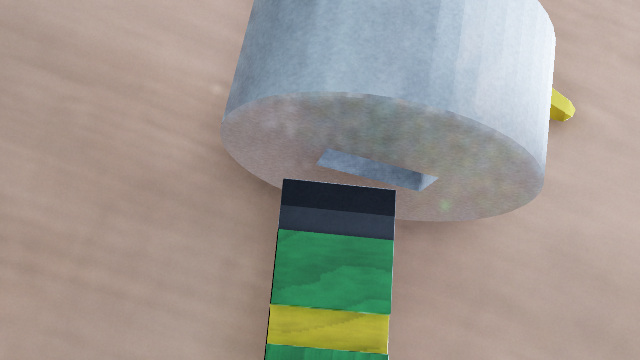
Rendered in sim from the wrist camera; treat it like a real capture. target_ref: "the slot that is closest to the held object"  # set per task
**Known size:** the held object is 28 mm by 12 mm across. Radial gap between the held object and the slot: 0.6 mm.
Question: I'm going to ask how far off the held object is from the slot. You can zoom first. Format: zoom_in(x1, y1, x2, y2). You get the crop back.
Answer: zoom_in(190, 70, 480, 360)
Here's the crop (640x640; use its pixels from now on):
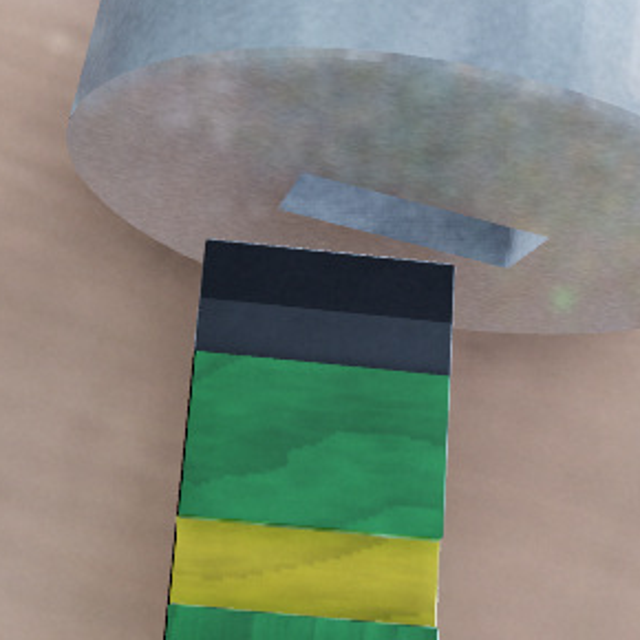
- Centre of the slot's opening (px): x=410, y=222
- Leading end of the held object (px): x=325, y=266
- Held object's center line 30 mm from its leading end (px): x=305, y=529
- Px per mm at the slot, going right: 8.6
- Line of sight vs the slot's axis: 70 degrees
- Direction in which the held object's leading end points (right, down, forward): [0.08, -0.94, 0.33]
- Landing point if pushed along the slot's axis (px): x=336, y=209
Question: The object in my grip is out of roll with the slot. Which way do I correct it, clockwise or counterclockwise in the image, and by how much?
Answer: Clockwise, by 8°.
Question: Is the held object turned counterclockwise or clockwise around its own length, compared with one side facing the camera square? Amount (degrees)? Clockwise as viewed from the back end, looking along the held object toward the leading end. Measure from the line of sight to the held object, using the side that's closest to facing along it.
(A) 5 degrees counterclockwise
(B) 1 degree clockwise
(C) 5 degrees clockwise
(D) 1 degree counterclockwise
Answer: C
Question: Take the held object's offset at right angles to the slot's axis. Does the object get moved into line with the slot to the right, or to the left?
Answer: right
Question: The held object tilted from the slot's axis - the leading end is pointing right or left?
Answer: Left
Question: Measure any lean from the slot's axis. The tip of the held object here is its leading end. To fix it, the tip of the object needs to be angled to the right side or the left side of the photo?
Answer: It needs to be angled to the right side.
